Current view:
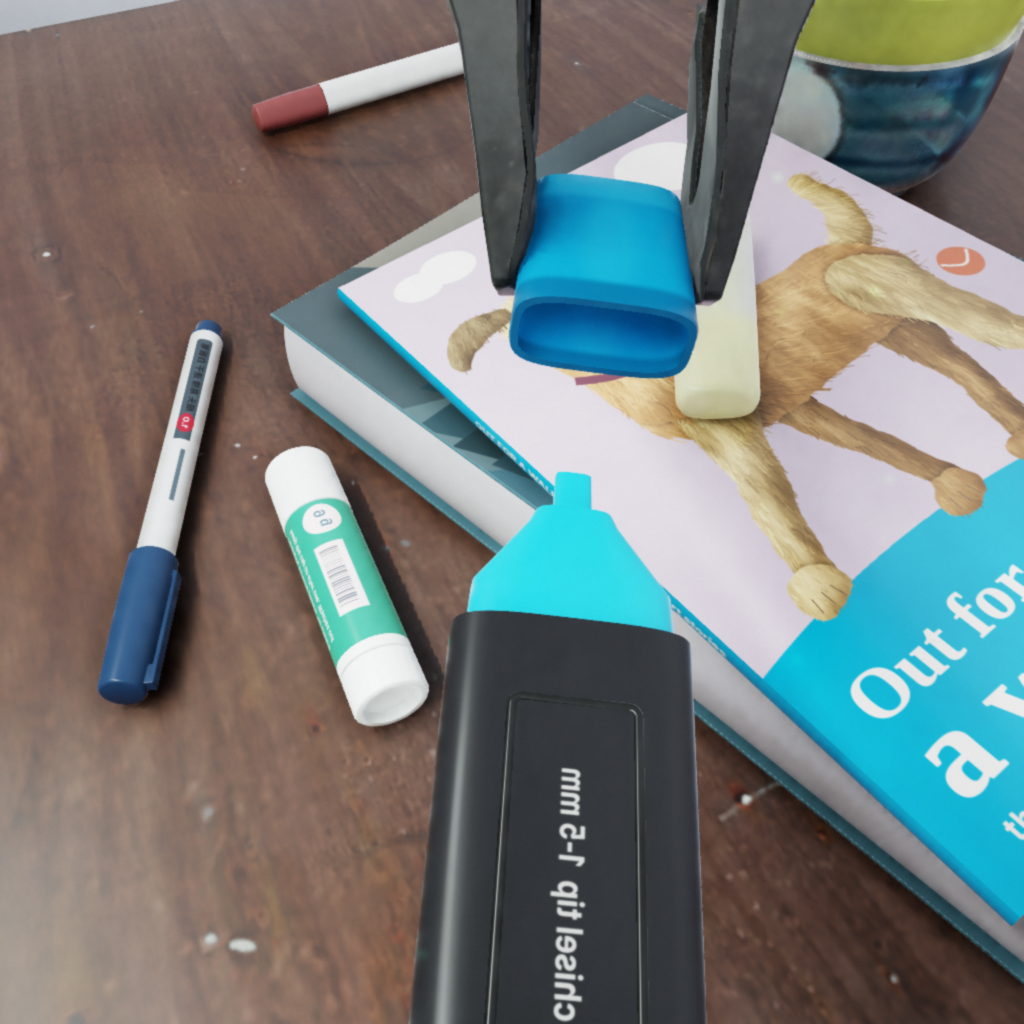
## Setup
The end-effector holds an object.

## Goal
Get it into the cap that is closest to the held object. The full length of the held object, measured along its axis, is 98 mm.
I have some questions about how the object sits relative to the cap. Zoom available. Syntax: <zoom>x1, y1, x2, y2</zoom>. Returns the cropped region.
<zoom>230, 240, 840, 850</zoom>
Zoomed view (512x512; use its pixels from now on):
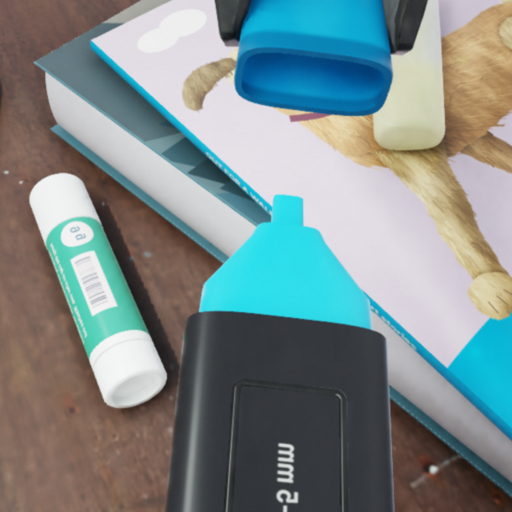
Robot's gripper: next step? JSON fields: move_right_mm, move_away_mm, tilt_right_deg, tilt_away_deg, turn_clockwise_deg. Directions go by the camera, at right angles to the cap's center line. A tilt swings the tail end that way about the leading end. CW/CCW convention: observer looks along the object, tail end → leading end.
{"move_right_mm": 3.4, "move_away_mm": -0.5, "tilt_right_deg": 0, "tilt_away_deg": -2, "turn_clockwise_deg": 0}
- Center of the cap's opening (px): [312, 82]
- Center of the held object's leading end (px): [288, 195]
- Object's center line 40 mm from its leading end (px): [279, 446]
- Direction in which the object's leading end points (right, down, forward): [0.06, -0.80, 0.59]
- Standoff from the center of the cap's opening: 25.5 mm
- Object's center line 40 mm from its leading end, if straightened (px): [278, 440]
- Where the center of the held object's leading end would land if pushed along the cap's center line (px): [292, 84]
